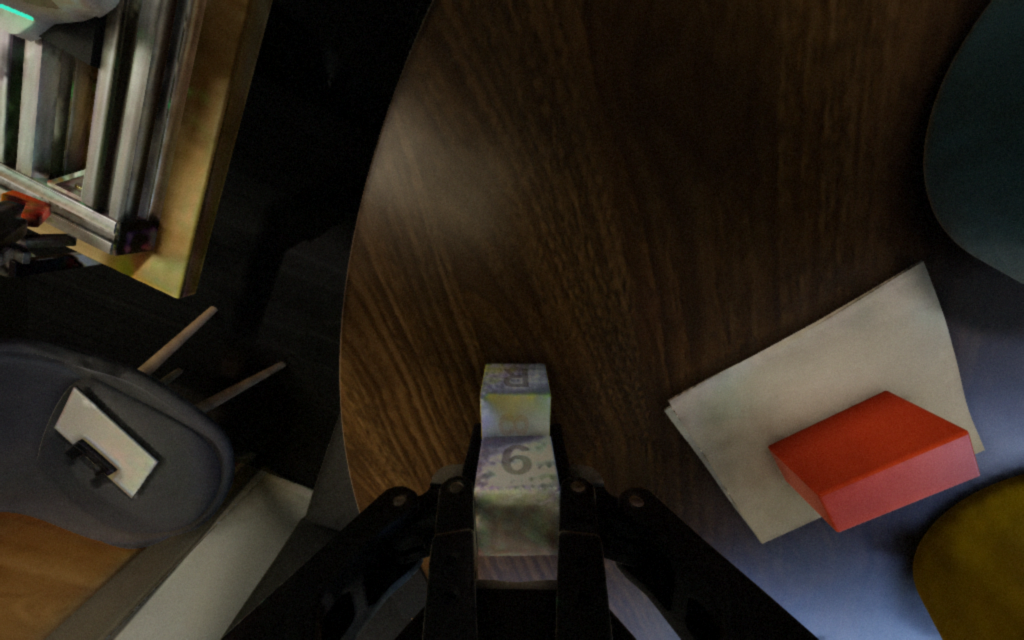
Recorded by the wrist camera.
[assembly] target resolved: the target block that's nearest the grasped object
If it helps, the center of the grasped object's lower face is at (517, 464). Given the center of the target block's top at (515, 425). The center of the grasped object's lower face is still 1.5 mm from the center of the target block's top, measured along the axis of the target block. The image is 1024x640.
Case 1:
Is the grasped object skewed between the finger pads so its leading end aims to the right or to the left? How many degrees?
left, 0.2°
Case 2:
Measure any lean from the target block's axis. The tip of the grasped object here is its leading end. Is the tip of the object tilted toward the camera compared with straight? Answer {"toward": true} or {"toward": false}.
{"toward": false}
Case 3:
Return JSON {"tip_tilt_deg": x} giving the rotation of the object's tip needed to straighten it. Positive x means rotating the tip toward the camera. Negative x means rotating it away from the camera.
{"tip_tilt_deg": 4.0}
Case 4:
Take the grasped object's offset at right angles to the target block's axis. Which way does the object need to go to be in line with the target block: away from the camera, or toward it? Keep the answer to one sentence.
It needs to go toward the camera.
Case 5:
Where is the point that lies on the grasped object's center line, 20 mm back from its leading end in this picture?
(517, 500)
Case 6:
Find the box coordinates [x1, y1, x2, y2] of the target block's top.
[479, 394, 551, 453]
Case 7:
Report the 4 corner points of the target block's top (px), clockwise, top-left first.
(479, 395), (551, 394), (549, 453), (481, 453)
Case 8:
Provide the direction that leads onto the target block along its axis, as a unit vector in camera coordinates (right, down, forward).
[0.00, -0.33, 0.94]
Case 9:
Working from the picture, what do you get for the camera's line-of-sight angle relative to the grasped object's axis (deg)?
39.2°
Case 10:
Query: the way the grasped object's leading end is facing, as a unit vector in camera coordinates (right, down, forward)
[0.01, -0.27, 0.96]
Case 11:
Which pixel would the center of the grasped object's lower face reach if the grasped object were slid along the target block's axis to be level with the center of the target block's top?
(516, 461)
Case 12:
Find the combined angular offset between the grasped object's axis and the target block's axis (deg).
4.1°
